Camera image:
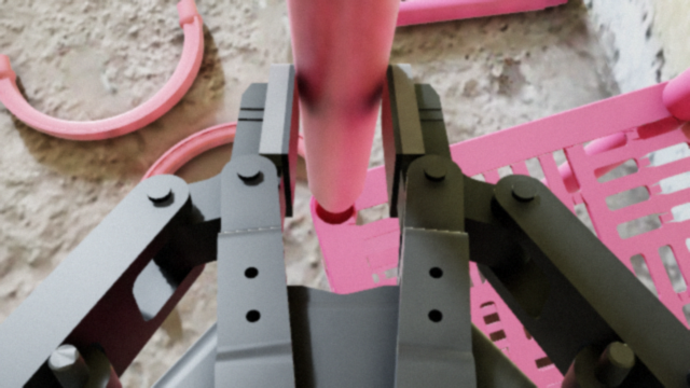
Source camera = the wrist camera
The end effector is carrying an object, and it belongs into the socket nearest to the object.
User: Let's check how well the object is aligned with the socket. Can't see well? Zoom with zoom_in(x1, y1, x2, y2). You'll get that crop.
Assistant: zoom_in(280, 150, 390, 260)
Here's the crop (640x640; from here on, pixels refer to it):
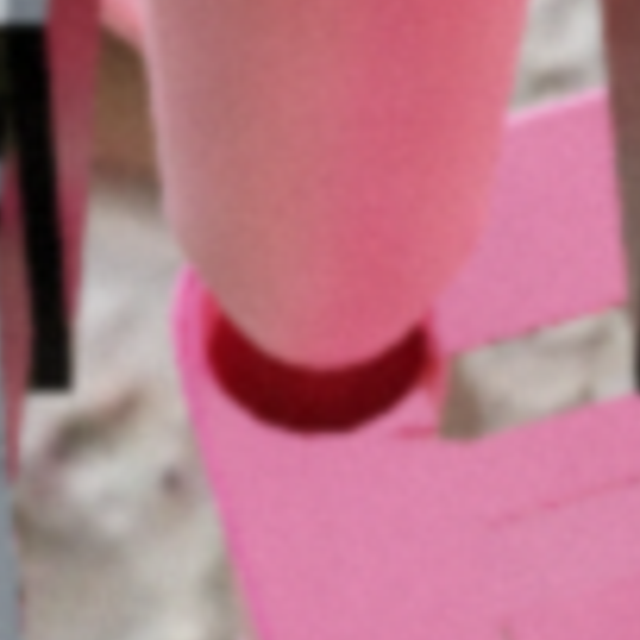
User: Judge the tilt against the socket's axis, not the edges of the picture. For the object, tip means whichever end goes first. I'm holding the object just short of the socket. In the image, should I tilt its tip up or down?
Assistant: Up
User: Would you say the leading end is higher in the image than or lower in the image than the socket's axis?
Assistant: lower
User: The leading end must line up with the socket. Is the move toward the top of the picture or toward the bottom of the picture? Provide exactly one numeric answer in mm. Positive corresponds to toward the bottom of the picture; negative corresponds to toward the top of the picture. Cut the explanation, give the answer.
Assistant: -2
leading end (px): (324, 261)
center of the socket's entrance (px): (316, 319)
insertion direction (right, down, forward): [-0.01, 0.22, 0.98]
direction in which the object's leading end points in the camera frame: [-0.02, 0.25, 0.97]
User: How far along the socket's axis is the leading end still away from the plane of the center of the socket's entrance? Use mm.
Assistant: Can't tell exactly when looking along the axis: probably 22 to 56 mm. A look from the side would settle it.
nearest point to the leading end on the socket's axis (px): (314, 241)
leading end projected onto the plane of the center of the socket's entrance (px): (325, 336)
